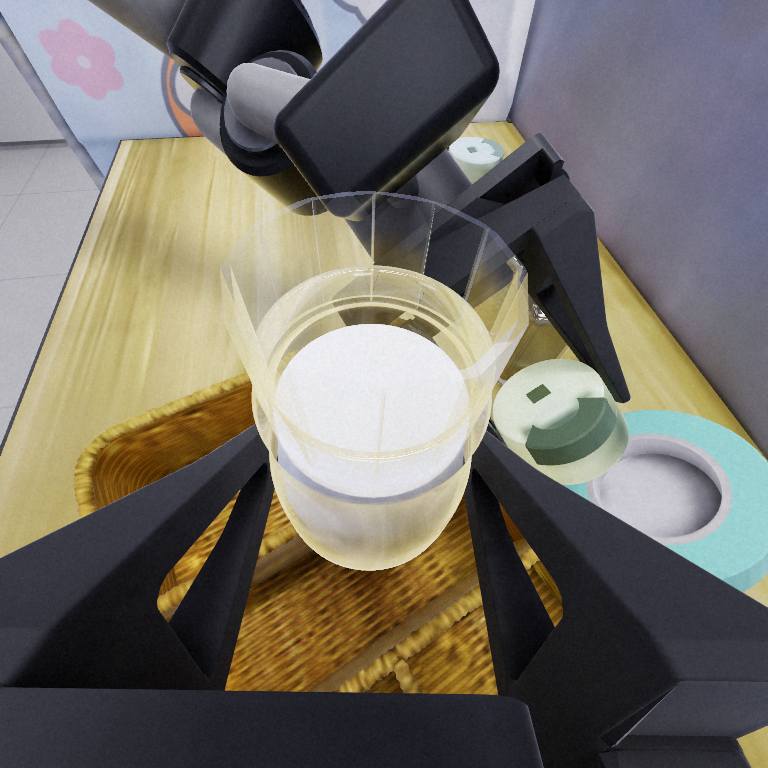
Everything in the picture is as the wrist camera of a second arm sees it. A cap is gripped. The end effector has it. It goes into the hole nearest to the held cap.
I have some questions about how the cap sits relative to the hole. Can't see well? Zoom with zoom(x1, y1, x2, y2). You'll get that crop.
zoom(378, 280, 768, 670)
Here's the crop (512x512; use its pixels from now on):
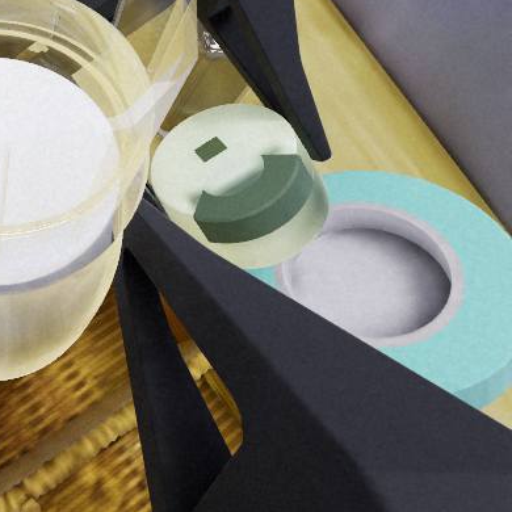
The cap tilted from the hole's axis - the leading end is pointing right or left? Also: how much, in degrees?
0°
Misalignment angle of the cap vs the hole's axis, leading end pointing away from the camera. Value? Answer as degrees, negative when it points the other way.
-4
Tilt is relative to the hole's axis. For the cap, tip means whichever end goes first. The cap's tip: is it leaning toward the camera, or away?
toward
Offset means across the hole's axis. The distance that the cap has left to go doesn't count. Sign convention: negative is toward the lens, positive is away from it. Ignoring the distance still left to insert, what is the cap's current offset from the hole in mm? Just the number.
6.7
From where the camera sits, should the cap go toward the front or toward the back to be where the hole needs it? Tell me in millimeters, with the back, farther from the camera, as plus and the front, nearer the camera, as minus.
-6.7 mm
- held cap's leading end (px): (245, 204)
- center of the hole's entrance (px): (358, 268)
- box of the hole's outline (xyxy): [281, 208, 451, 338]
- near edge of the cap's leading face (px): (271, 266)
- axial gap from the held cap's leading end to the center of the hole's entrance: 55.6 mm
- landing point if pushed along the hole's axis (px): (285, 269)
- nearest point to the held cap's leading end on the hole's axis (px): (329, 195)
